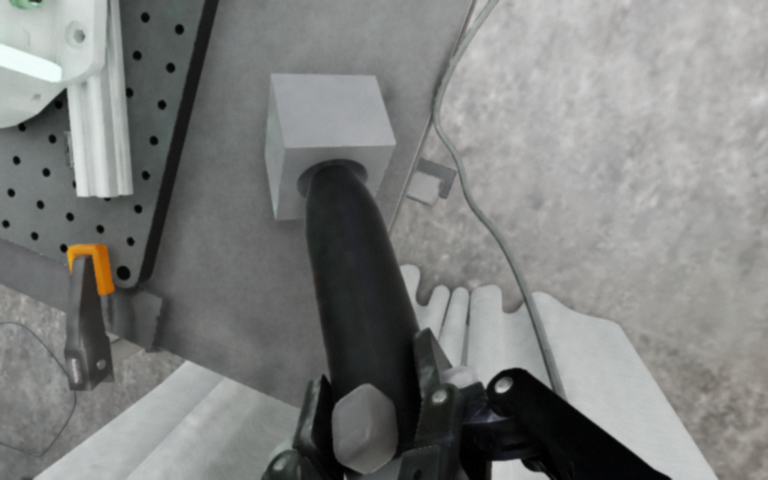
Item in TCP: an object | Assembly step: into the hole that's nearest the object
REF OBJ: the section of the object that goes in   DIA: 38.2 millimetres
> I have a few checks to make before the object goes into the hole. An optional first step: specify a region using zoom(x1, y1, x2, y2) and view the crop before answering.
zoom(170, 30, 530, 390)
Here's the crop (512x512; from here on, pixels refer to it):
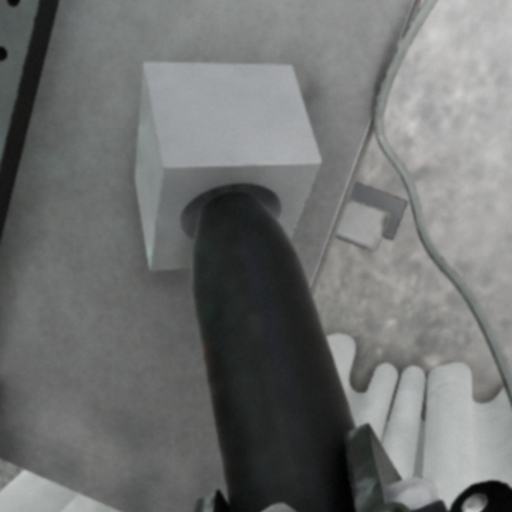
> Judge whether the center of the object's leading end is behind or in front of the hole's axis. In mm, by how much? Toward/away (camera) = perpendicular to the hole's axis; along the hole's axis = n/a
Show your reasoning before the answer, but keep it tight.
Leading end at (232, 215), hole at (231, 215)
Gap along the axis ≈ 3.6 mm
Pushed straight in, it lands at (230, 207)
Its miss has a component of 8.6 px toward the viewer
Scale that way ≈ 1.52 px/mm
Offset = 8.6 / 1.52 = 5.7 mm
Final answer: in front, 5.7 mm
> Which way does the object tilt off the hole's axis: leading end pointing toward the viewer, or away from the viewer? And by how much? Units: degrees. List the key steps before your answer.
If it were straight, the object would be seen about 56° from end-on
It's seen about 42° from end-on
Its tail end leans 56 - 42 = 14° toward the viewer, so its leading end points away from the viewer
Final answer: away, 14 degrees
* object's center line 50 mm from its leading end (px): (256, 315)
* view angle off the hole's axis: 56 degrees
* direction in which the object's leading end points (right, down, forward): [-0.22, -0.73, 0.64]
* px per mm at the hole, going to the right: 2.6
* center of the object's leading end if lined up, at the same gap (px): (233, 223)
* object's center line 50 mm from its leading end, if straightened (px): (259, 334)
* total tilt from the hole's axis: 14 degrees
